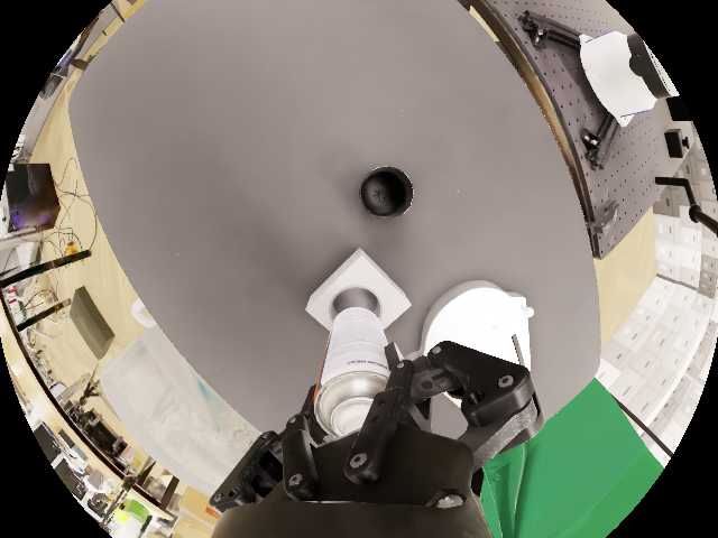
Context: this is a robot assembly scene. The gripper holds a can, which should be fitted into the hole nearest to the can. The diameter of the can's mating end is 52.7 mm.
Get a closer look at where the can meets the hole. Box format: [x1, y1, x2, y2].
[210, 270, 460, 520]
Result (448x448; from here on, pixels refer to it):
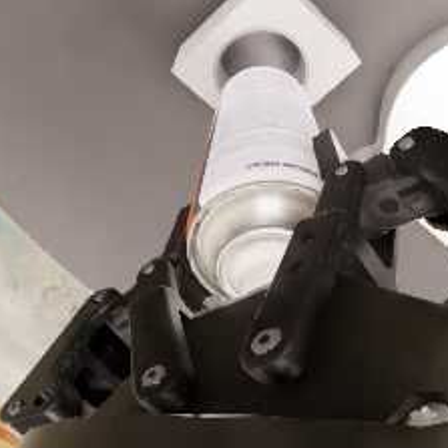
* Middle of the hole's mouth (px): (261, 72)
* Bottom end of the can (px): (262, 107)
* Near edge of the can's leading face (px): (259, 65)
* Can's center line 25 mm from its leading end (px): (263, 122)
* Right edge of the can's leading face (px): (306, 104)
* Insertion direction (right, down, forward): [-0.04, -0.25, 0.97]
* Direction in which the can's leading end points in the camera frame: [-0.02, -0.09, 1.00]
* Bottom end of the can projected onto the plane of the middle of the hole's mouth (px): (262, 98)
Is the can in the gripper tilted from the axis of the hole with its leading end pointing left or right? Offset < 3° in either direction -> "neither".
neither
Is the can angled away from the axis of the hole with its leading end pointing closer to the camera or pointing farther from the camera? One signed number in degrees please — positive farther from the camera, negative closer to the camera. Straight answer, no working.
9
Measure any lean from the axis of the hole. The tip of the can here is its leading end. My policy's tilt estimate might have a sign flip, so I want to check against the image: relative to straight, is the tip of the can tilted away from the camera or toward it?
The tip is tilted away from the camera.
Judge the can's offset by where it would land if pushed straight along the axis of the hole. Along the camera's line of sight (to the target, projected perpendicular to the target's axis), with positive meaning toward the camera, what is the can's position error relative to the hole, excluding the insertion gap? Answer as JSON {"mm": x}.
{"mm": -17.6}
